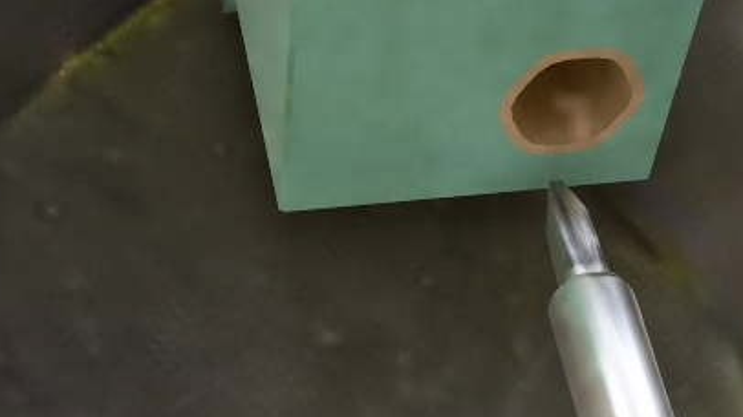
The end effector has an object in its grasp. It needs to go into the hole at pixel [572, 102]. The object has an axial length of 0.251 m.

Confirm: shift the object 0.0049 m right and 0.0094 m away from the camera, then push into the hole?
Not yet. That move goes the wrong way. Tilt the object's rear end 4° away from the camera, pivoting on its leading end. Move the object 0.0049 m right and 0.0094 m towards the camera. Then guide it straight in.

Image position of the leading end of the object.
[553, 181]

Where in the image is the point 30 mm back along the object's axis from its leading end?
[617, 383]

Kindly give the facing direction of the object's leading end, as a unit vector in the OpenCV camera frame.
[-0.16, -0.75, 0.64]

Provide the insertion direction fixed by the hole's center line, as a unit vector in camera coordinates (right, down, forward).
[-0.19, -0.78, 0.60]

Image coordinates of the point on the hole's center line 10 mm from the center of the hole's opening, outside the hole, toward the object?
[595, 168]

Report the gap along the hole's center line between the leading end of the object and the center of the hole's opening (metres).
0.0023 m

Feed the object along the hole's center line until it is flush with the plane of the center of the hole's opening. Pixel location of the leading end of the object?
[549, 167]

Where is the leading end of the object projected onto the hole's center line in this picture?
[577, 117]

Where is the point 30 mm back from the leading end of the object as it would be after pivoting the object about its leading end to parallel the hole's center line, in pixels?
[625, 391]
